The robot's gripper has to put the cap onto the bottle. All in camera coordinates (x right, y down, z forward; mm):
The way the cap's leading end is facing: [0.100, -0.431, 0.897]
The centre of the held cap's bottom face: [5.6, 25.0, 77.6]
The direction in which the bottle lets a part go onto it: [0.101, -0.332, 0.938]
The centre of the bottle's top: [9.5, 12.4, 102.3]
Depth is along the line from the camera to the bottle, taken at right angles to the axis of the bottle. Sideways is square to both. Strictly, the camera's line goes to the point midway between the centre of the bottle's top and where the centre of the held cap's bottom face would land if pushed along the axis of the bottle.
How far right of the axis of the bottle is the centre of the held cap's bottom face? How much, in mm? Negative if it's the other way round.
-1

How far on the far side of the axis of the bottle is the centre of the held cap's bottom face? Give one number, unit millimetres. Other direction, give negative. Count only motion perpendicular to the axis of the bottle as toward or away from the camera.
+4

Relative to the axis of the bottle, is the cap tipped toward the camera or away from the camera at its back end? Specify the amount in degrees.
Away, 6 deg
